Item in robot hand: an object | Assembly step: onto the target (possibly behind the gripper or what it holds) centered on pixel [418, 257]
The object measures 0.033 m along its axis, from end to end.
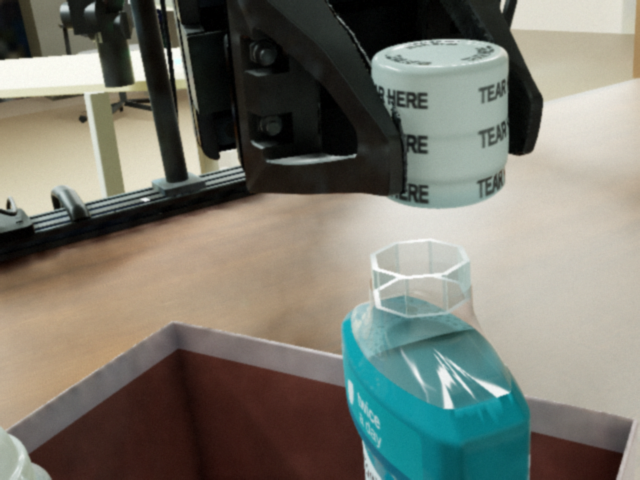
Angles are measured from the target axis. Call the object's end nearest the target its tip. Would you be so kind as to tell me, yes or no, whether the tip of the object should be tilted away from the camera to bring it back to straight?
No
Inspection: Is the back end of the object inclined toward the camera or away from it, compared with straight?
The back end is inclined 5° toward the camera.
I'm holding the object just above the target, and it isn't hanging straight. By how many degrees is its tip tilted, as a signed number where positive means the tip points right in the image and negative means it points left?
-2°
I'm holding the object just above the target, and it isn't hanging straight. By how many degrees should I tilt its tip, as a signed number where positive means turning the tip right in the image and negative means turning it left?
2°
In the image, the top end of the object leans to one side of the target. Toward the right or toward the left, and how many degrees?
Toward the right, 2°
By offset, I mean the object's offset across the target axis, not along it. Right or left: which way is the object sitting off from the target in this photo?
right
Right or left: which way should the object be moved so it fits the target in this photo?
left
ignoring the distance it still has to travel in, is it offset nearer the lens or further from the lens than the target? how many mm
nearer the lens, 1.8 mm
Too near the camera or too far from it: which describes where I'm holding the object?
Too near the camera.
